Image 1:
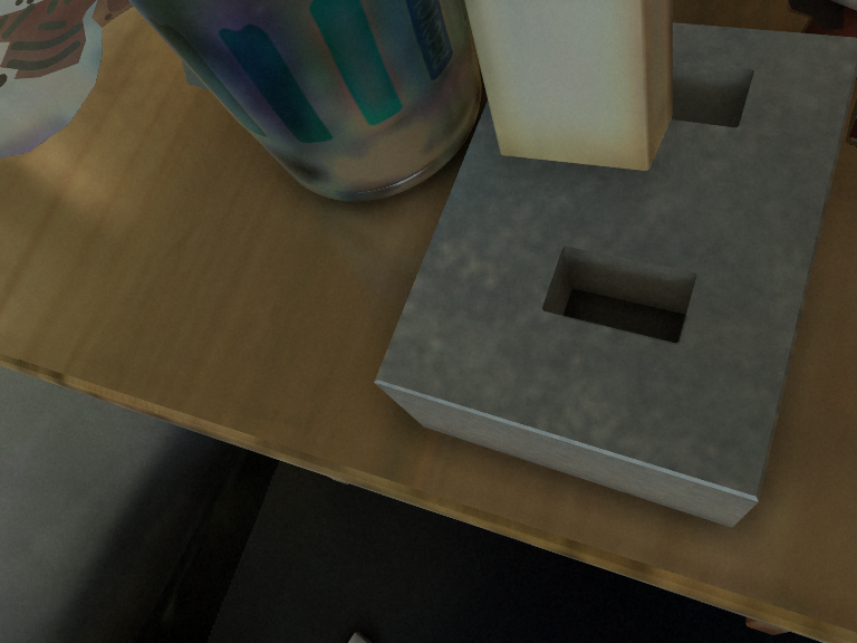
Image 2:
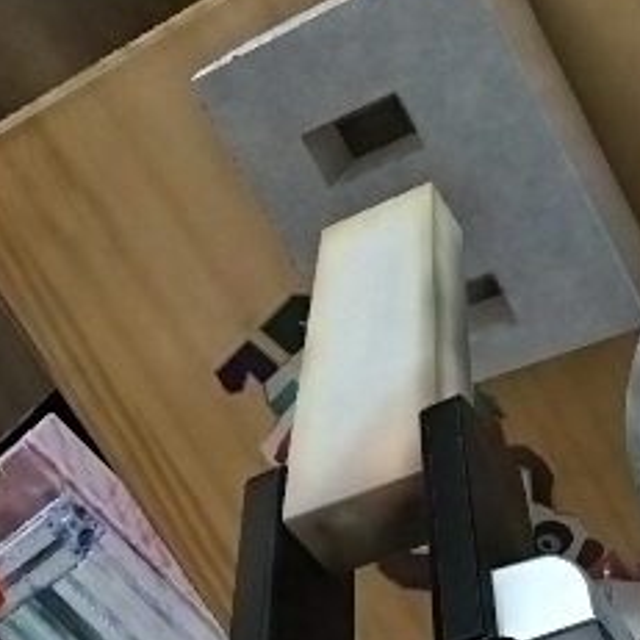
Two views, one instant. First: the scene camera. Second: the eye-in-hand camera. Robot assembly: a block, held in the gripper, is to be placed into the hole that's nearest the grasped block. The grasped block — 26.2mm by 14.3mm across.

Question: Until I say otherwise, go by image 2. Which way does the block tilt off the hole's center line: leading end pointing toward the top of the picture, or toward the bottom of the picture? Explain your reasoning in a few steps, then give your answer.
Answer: Leading end at (391, 230)
50 mm back along its center line: (384, 400)
If it were straight, that would be at (319, 353)
The difference has a component of 43.6 px toward the bottom of the picture
At about 5.22 px/mm, that's 43.6 / 5.22 = 8.4 mm
Its back end leans asin(8.4 / 50) = 10° that way, so its leading end points toward the top of the picture
Answer: Up
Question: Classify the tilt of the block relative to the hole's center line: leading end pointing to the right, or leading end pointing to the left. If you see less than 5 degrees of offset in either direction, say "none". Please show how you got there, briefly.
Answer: Leading end at (391, 230)
50 mm back along its center line: (384, 400)
If it were straight, that would be at (319, 353)
The difference has a component of 61.8 px to the right
At about 5.88 px/mm, that's 61.8 / 5.88 = 10.5 mm
Its back end leans asin(10.5 / 50) = 12° that way, so its leading end points to the left
Answer: Left
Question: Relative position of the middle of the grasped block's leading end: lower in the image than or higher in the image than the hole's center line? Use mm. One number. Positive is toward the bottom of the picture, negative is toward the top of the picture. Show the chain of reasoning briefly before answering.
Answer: Leading end at (391, 230), hole at (361, 141)
Gap along the axis ≈ 29.8 mm
Pushed straight in, it lands at (421, 179)
Its miss has a component of 32.2 px toward the bottom of the picture
Scale that way ≈ 3.94 px/mm
Offset = 32.2 / 3.94 = 8.2 mm
Answer: 8.2
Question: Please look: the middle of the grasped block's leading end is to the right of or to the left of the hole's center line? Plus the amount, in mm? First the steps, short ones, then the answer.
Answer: Leading end at (391, 230), hole at (361, 141)
Gap along the axis ≈ 29.8 mm
Pushed straight in, it lands at (421, 179)
Its miss has a component of 60.0 px to the right
Scale that way ≈ 4.1 px/mm
Offset = 60.0 / 4.1 = 14.6 mm
Answer: 14.6 mm right
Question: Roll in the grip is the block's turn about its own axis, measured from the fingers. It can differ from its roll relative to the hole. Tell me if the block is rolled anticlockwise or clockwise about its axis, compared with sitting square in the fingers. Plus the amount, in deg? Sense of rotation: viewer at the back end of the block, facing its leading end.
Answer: 1 degree clockwise
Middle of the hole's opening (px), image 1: (617, 292)
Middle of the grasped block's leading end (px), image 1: (584, 136)
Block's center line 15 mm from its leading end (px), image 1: (575, 59)
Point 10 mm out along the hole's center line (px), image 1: (616, 270)
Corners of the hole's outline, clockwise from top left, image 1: (563, 245), (697, 273), (677, 343), (541, 310)
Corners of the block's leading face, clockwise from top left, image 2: (321, 228), (431, 179), (463, 231), (354, 277)
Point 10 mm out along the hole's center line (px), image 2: (350, 155)
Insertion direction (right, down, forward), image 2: [0.24, -0.33, 0.91]
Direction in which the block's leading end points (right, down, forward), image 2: [0.03, -0.49, 0.87]
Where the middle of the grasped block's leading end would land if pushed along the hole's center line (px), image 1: (594, 222)
